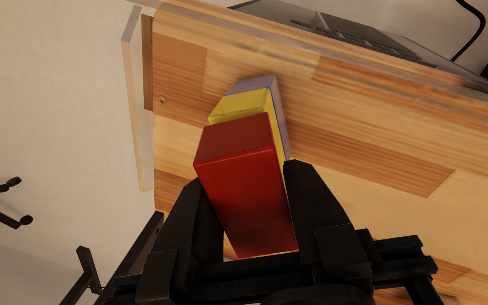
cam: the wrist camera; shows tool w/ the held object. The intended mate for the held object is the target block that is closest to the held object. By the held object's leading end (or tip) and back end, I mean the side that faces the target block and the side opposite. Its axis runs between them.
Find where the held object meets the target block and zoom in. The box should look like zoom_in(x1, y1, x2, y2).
zoom_in(170, 50, 350, 230)
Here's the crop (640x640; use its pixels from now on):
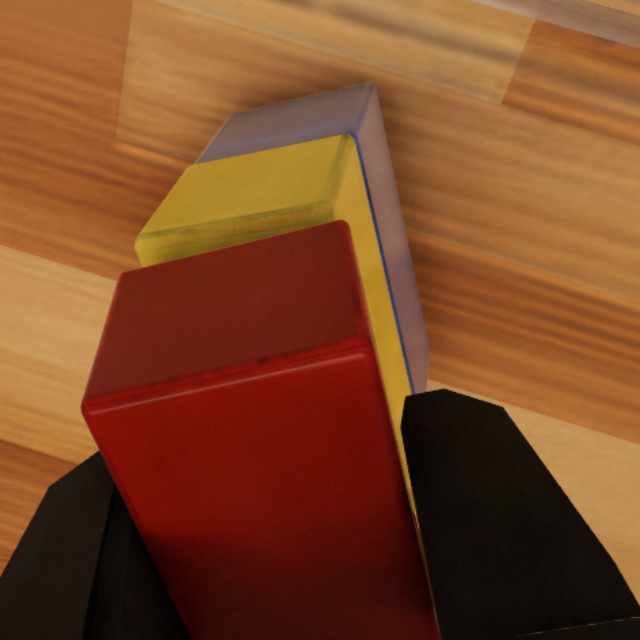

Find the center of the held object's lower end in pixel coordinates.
(288,426)

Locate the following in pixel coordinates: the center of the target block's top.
(283,407)

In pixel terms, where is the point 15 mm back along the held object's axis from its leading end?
(290,499)

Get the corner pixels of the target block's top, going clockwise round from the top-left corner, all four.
(126,241), (329,205), (415,547), (249,554)

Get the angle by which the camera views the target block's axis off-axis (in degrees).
39

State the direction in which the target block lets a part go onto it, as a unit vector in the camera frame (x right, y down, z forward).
[0.20, -0.56, 0.80]

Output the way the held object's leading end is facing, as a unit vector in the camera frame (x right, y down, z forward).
[0.00, -0.56, 0.83]

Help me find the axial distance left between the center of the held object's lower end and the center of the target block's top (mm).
4.5

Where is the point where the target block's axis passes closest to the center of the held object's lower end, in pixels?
(277,426)

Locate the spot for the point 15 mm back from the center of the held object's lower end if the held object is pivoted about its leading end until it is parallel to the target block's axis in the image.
(267,498)

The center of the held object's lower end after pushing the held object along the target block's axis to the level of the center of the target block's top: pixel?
(293,407)

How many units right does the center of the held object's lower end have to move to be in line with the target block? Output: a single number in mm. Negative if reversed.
-1.5

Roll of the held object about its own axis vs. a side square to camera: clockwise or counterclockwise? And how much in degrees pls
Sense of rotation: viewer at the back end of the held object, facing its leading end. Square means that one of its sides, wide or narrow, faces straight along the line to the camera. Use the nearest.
12° counterclockwise

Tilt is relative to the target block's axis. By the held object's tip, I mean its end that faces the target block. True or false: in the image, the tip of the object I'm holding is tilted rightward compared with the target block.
False

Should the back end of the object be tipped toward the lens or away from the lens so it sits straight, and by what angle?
Away from the lens, 3°

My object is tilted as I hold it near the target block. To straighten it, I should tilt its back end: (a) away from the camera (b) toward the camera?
a

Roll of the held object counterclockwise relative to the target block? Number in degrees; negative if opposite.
-1

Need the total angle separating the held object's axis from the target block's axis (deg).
12
